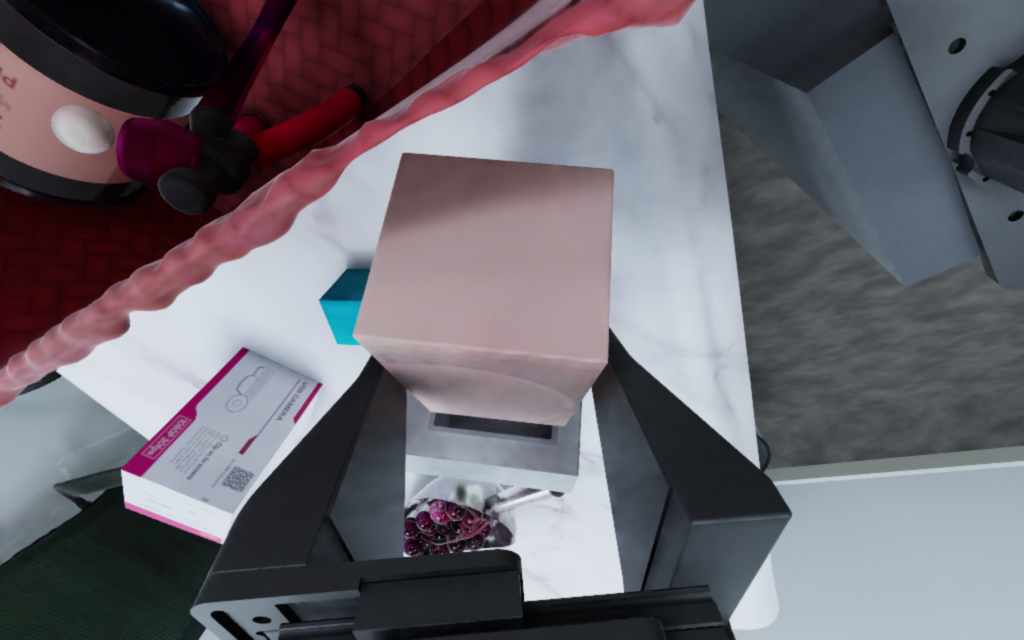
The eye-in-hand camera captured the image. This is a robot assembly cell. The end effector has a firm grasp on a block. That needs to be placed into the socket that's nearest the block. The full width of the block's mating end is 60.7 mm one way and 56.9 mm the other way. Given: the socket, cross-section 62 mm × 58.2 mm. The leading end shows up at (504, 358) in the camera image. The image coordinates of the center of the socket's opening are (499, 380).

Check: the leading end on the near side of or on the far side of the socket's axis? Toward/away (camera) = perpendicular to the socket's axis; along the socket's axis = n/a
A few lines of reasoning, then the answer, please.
Leading end at (504, 358), socket at (499, 380)
Gap along the axis ≈ 36.8 mm
Pushed straight in, it lands at (508, 388)
Its miss has a component of 9.4 px to the near side
Scale that way ≈ 1.7 px/mm
Offset = 9.4 / 1.7 = 5.5 mm
So: Near side
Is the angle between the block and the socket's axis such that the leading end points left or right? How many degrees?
1° left
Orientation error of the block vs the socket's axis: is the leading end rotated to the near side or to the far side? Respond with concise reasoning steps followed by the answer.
If it were straight, the block would be seen about 26° from end-on
It's seen about 17° from end-on
Its tail end leans 26 - 17 = 9° to the near side, so its leading end points to the far side
So: Far side
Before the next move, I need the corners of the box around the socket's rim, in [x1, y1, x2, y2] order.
[433, 329, 560, 439]
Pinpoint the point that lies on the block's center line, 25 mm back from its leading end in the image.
(502, 340)
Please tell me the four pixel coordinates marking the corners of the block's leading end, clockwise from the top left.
(450, 297), (572, 309), (565, 427), (429, 412)
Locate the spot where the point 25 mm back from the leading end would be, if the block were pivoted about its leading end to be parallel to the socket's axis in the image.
(500, 332)
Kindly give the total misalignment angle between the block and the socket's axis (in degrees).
9
